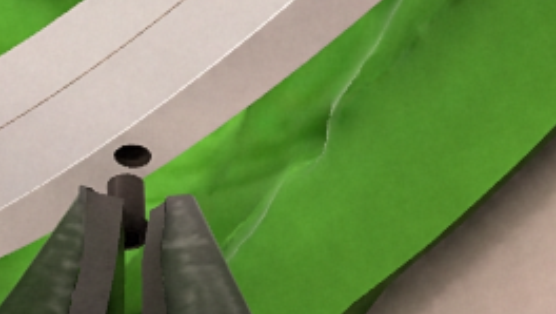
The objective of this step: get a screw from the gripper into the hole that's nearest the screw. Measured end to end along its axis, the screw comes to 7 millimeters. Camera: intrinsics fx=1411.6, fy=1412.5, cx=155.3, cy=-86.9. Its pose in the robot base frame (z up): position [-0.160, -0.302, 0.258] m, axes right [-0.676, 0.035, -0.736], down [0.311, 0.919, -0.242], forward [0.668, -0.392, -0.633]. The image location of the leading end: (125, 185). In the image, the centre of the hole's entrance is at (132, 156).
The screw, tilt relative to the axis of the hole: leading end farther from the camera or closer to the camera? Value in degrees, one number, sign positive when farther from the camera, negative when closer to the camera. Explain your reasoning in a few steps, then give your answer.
Leading end at (125, 185)
10 mm back along its center line: (128, 262)
If it were straight, that would be at (122, 263)
The difference has a component of 0.8 px closer to the camera
At about 5.47 px/mm, that's 0.8 / 5.47 = 0.1 mm
Its rear end leans asin(0.1 / 10) = 1° that way, so its leading end points farther from the camera
=> 1
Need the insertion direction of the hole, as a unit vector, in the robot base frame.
[0.27, -0.91, -0.32]
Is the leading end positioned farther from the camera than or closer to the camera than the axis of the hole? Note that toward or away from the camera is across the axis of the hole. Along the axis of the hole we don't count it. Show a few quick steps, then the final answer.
Leading end at (125, 185), hole at (132, 156)
Gap along the axis ≈ 9.1 mm
Pushed straight in, it lands at (128, 120)
Its miss has a component of 35.8 px closer to the camera
Scale that way ≈ 5.44 px/mm
Offset = 35.8 / 5.44 = 6.6 mm
=> Closer
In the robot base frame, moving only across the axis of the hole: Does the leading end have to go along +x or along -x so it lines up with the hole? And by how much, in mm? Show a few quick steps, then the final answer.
Move right ≈ 0.7 mm, along [-0.65, 0.07, -0.75]
Move farther from the camera ≈ 6.6 mm, along [0.71, 0.41, -0.58]
x: 0.7 × -0.65 + 6.6 × 0.71 = 4.2 mm
=> +x, 4.2 mm
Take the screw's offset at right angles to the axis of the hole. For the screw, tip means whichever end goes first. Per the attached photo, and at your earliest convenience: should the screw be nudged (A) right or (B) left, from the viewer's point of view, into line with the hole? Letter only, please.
A
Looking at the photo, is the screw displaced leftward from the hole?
Yes
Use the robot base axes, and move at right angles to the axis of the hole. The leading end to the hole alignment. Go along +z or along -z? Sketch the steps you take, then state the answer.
Move right ≈ 0.7 mm, along [-0.65, 0.07, -0.75]
Move farther from the camera ≈ 6.6 mm, along [0.71, 0.41, -0.58]
z: 0.7 × -0.75 + 6.6 × -0.58 = -4.4 mm
=> -z
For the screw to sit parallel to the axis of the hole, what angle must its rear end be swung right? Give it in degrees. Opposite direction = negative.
-4
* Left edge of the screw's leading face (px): (106, 185)
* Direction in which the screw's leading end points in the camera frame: [-0.04, -0.66, 0.75]
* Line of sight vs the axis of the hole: 52 deg
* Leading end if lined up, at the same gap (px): (130, 221)
